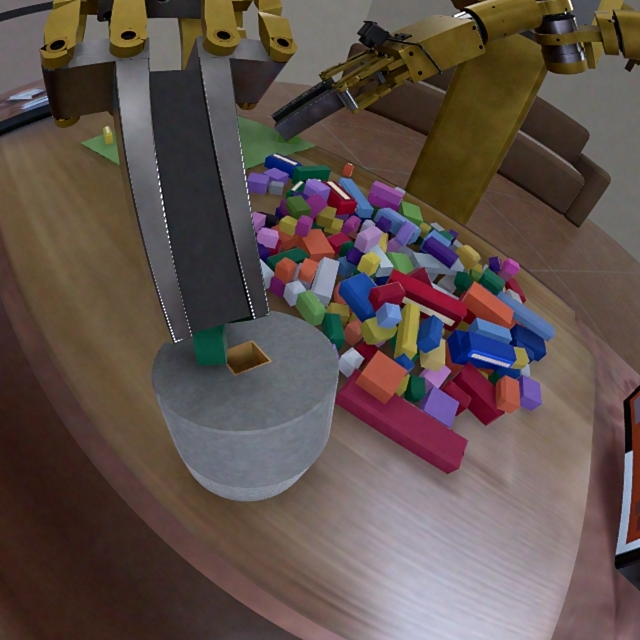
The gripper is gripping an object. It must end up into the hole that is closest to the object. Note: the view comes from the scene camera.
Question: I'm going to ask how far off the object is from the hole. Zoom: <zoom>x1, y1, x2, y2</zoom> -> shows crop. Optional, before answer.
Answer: <zoom>90, 240, 270, 420</zoom>
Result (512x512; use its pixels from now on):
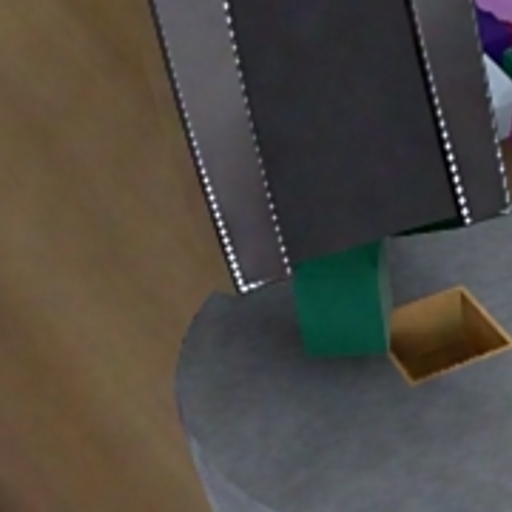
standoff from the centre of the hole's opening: 2.3 mm
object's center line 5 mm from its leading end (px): (344,287)
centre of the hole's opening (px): (438,332)
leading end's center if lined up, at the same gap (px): (436,314)

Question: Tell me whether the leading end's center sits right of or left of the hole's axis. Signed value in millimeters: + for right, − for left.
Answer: -8.7
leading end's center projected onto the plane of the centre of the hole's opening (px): (353,346)

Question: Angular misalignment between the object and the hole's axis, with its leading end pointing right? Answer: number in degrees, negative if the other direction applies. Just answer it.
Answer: +1
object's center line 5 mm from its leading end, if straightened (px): (344,287)
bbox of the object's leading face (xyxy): [306, 302, 392, 356]

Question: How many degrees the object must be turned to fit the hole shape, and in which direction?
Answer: 28° counterclockwise

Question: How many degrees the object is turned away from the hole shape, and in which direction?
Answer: 28° clockwise
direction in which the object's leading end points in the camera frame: [-0.06, 0.84, 0.54]
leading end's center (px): (350,328)
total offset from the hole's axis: 8.7 mm
